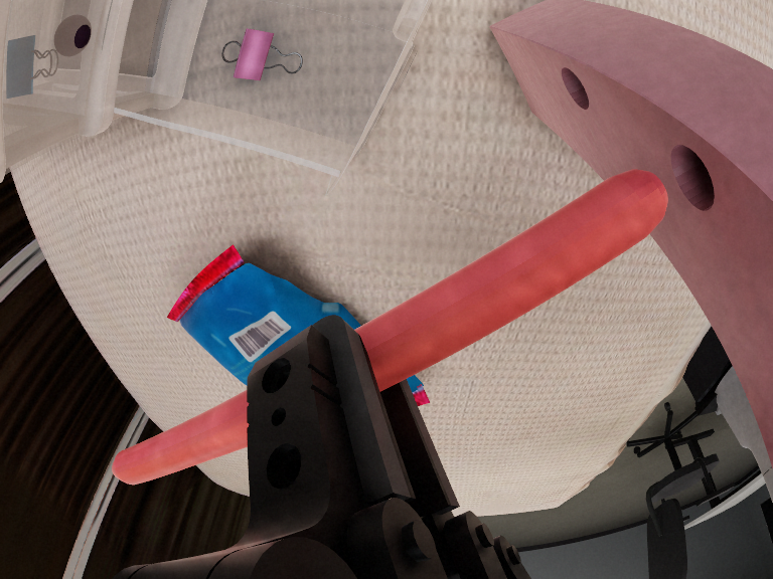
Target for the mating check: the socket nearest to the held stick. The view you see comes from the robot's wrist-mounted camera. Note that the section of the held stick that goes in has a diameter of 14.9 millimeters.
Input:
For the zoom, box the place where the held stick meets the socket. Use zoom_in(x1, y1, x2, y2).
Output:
zoom_in(433, 40, 773, 380)
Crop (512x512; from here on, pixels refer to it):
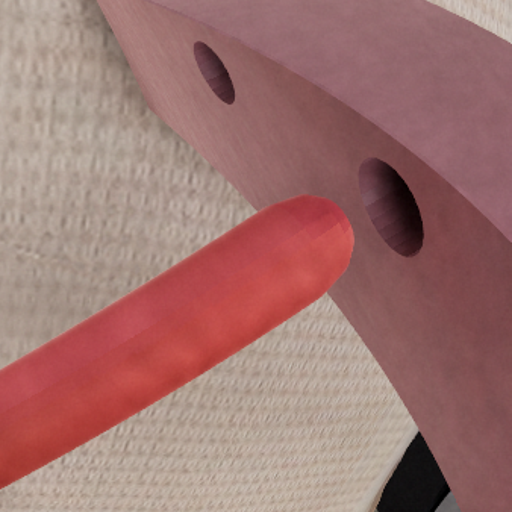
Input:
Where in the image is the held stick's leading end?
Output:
(332, 226)
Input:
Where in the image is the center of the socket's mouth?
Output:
(389, 207)
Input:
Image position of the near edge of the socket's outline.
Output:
(413, 195)
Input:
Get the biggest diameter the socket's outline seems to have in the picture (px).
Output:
109 px
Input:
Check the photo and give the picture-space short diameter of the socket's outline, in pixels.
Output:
49 px
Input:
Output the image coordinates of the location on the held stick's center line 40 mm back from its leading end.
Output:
(114, 360)
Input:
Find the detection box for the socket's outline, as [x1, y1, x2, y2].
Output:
[358, 157, 423, 257]
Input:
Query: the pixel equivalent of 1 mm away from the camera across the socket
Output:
3.1
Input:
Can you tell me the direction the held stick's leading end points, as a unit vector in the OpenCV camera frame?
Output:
[0.85, -0.49, -0.20]
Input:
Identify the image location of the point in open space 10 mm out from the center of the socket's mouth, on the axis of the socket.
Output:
(342, 234)
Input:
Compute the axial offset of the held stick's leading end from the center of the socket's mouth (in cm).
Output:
0.96 cm
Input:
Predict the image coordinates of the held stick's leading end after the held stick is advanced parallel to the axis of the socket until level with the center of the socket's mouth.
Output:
(377, 201)
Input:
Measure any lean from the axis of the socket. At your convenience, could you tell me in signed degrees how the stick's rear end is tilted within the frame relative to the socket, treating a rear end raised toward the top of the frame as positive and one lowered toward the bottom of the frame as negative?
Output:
-3.3°
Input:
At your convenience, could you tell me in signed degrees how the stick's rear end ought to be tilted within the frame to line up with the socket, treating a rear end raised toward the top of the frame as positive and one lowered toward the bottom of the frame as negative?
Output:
+3.3°
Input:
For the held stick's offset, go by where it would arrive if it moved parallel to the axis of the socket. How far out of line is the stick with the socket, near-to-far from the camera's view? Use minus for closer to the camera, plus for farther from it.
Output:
+2.5 mm
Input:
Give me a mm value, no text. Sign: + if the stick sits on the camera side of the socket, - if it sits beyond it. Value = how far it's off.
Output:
-2.5
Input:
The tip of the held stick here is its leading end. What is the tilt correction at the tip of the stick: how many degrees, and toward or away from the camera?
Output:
11.0° toward the camera
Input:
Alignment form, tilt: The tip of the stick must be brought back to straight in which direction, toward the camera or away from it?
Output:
The tip must be brought back 11.0° toward the camera.
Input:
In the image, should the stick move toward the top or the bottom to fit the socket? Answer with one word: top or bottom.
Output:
bottom
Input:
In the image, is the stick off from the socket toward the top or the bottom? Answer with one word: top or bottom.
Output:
top
